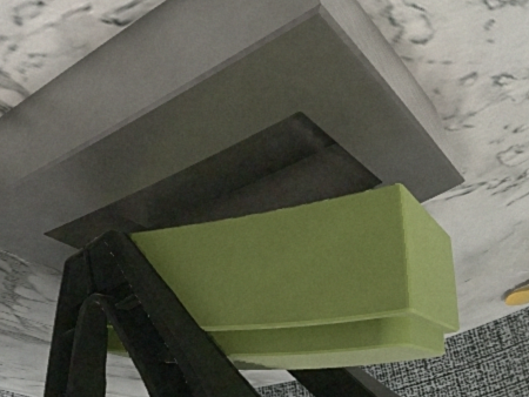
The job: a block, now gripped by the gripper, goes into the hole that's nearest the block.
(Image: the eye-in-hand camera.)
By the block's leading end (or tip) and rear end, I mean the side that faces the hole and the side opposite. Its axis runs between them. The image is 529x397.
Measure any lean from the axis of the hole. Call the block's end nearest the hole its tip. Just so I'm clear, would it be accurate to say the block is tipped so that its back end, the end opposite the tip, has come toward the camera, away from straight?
No
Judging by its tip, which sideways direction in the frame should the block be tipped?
Left
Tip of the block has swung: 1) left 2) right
2
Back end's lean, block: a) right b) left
b
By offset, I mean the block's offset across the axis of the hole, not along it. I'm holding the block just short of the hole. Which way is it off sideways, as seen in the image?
Right.
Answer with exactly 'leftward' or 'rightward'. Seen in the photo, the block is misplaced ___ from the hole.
rightward
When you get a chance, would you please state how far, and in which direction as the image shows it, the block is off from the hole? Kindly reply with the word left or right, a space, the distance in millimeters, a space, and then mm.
right 11 mm
